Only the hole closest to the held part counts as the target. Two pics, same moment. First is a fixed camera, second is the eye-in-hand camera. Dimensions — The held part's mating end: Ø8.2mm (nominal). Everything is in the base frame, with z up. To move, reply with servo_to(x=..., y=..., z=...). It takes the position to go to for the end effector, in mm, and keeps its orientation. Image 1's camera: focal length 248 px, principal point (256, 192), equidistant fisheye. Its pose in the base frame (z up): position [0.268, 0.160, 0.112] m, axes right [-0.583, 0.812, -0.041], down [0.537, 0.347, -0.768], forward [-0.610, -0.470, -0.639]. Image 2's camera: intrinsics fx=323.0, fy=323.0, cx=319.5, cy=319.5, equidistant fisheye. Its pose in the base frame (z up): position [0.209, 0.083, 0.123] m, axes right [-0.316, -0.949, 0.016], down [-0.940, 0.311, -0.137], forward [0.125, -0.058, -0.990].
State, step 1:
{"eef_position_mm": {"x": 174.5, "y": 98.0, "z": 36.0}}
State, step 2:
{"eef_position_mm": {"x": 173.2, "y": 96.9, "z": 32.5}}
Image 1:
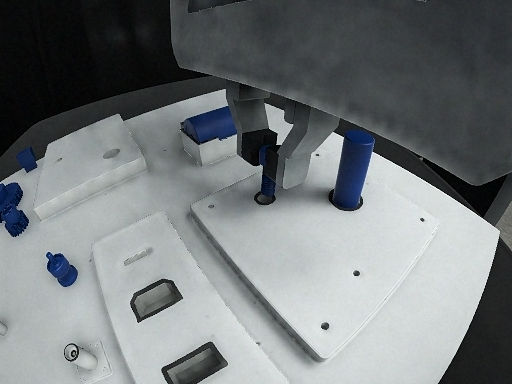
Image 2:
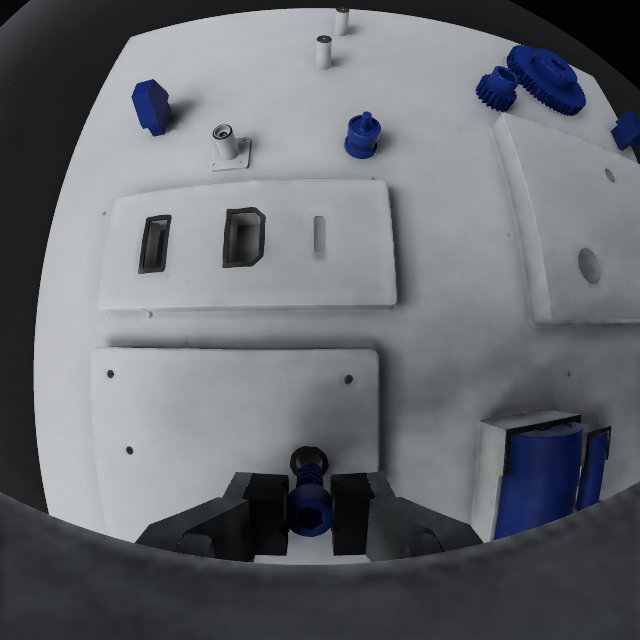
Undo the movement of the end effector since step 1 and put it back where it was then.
servo_to(x=174.5, y=98.0, z=36.0)
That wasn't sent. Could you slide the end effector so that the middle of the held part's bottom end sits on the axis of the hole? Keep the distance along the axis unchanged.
servo_to(x=175.6, y=96.4, z=32.5)
